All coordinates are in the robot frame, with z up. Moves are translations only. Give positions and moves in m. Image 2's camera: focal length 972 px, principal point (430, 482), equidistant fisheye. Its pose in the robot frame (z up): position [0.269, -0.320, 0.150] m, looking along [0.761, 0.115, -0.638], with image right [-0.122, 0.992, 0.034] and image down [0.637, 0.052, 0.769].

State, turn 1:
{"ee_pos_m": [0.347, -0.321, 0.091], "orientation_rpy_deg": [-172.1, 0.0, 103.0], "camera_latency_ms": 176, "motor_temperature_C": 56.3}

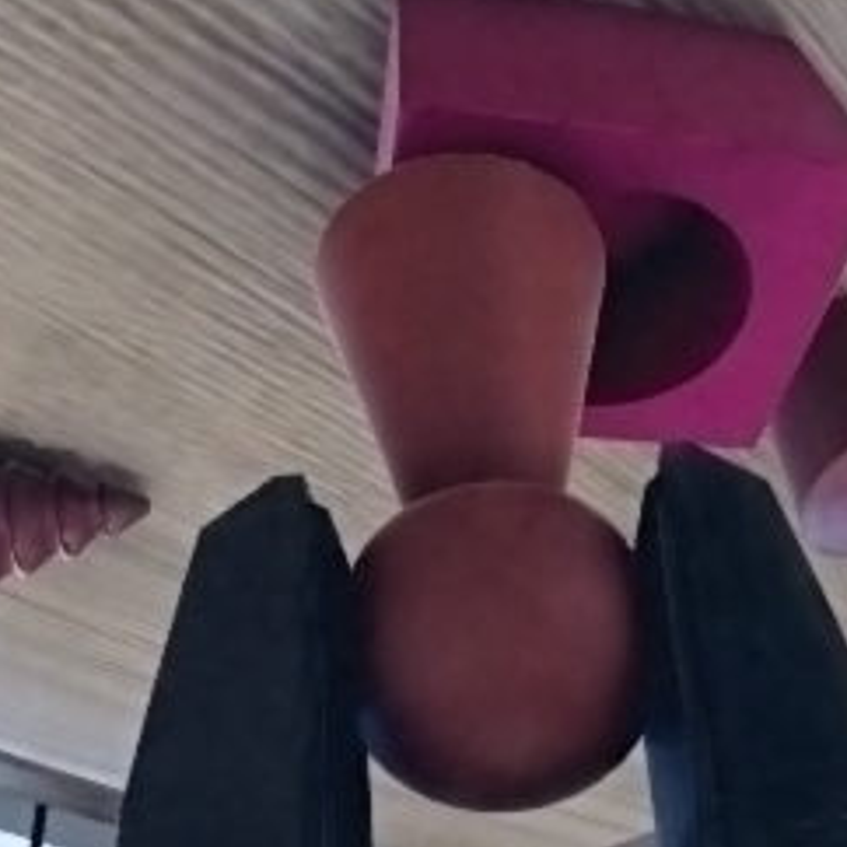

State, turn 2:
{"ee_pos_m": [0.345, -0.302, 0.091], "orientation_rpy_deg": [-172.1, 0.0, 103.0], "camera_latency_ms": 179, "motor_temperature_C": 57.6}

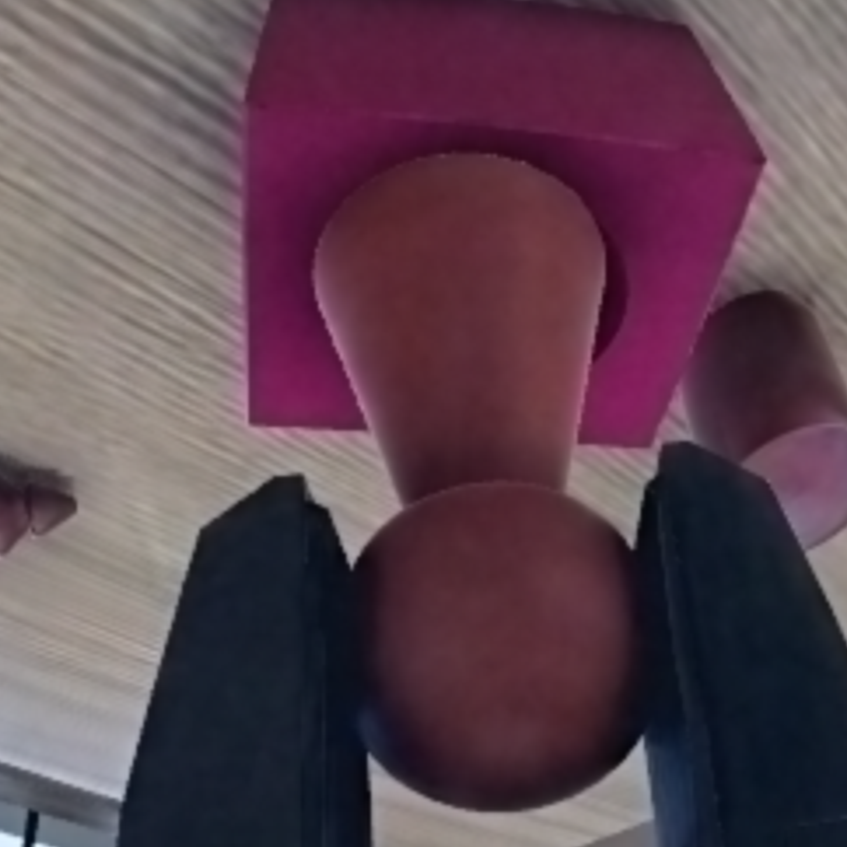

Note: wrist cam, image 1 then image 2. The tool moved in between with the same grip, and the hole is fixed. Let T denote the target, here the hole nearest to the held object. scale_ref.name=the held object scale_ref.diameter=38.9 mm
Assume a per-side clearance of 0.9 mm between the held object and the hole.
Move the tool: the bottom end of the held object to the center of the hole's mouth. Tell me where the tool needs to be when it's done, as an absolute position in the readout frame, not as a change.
[0.352, -0.297, 0.088]
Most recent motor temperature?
57.6 C
